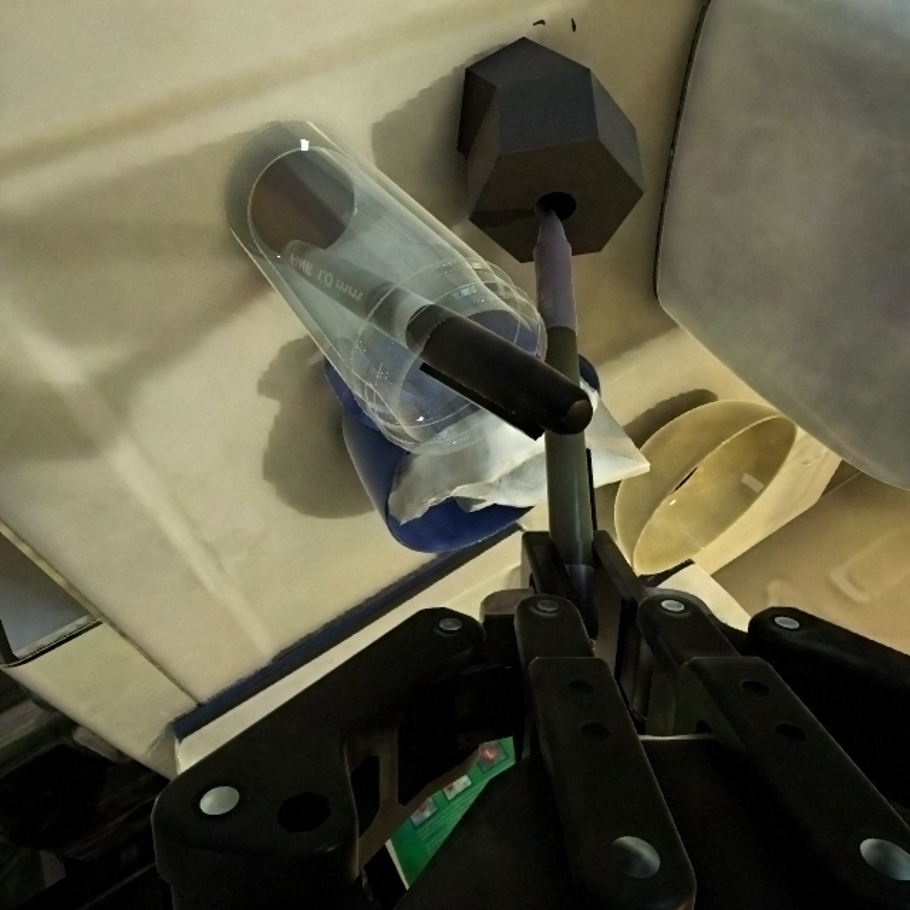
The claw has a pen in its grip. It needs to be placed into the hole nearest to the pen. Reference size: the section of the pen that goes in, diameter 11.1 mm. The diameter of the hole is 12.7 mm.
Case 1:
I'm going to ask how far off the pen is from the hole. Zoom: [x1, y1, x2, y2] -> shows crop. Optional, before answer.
[460, 170, 610, 320]
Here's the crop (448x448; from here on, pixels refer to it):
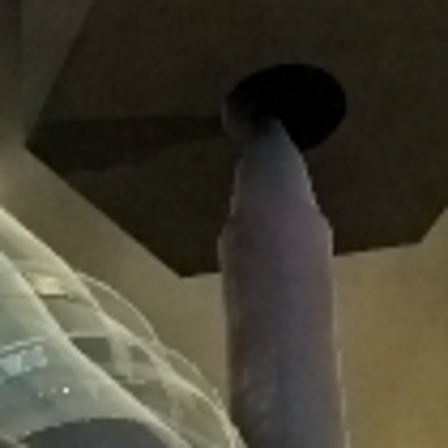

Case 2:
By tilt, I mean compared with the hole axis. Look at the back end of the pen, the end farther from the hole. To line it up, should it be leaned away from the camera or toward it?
Away
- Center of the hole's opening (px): [283, 111]
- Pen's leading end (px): [267, 125]
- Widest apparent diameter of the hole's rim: 125 px
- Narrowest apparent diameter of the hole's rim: 90 px
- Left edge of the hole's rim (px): [221, 120]
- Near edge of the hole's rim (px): [280, 64]
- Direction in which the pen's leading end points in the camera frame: [0.02, -0.89, 0.46]
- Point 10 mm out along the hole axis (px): [290, 185]
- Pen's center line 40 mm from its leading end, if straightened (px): [294, 445]
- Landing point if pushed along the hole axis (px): [266, 112]
